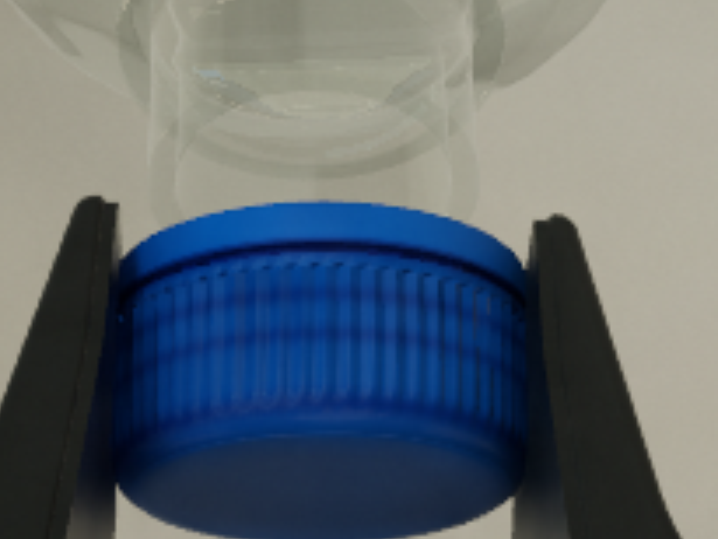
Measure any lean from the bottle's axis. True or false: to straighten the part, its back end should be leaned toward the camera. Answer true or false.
true

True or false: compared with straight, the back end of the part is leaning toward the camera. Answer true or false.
false

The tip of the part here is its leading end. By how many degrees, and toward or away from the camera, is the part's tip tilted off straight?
17 degrees, toward the camera.
